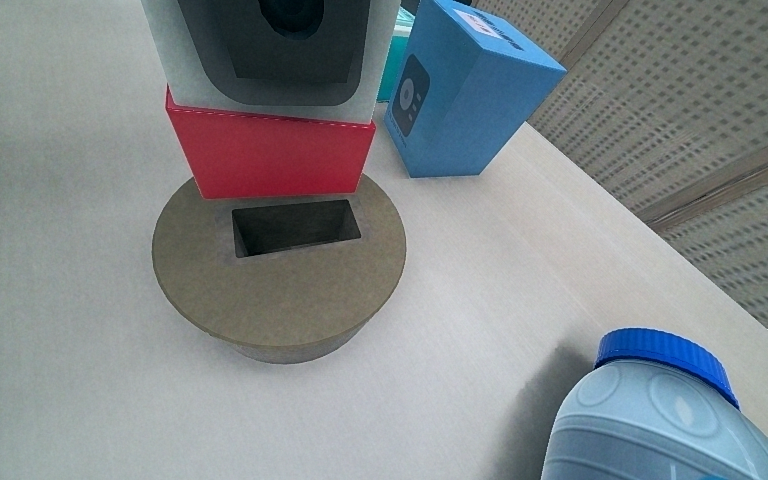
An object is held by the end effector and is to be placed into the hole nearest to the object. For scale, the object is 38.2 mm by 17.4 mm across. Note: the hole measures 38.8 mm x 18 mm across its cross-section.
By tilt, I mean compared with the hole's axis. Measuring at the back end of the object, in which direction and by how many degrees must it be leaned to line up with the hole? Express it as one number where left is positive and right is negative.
+2°

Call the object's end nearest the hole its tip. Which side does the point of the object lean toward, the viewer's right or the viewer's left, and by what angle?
The viewer's left, 2°

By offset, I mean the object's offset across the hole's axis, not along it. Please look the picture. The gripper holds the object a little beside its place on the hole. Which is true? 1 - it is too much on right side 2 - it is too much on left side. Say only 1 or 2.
2

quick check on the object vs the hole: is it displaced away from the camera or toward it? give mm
away from the camera, 5.9 mm

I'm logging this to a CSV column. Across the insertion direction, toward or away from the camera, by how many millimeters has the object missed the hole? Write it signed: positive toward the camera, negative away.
-5.9
